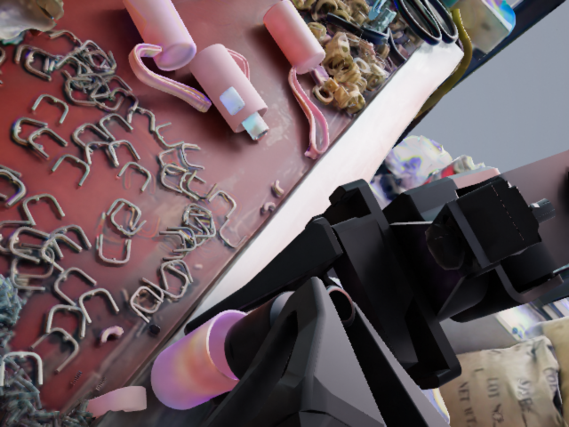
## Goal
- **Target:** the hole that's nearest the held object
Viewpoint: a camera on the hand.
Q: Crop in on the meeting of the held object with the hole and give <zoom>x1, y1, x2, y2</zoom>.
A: <zoom>160, 237, 350, 427</zoom>
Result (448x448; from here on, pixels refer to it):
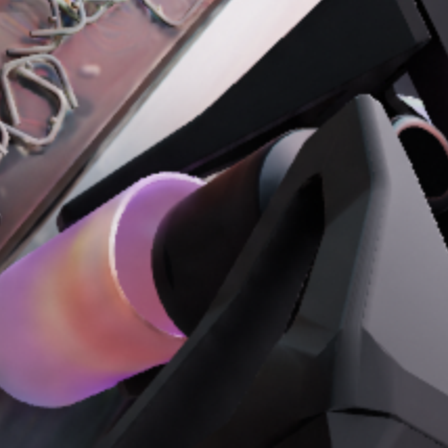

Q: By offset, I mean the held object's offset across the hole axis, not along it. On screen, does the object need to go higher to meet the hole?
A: Yes

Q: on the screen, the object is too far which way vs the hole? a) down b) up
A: a

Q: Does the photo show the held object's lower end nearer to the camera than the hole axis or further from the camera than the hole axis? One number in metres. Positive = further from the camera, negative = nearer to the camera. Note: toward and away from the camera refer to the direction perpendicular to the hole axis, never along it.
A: -0.003

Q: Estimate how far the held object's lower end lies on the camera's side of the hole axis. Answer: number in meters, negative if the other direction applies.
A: 0.003

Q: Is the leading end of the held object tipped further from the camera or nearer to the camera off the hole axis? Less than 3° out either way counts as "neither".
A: neither

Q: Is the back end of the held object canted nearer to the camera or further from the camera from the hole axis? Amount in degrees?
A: Further, 1.9°
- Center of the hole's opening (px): (185, 256)
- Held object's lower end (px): (219, 272)
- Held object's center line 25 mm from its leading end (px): (306, 225)
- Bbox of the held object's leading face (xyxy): [148, 193, 286, 355]
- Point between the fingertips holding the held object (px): (383, 148)
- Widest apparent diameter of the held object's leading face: 167 px
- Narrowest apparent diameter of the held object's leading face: 132 px
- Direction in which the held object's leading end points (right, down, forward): [-0.58, 0.47, 0.67]

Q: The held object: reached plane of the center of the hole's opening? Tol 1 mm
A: No
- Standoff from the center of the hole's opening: 0.012 m
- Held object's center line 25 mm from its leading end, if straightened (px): (304, 229)
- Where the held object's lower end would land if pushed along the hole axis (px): (183, 290)
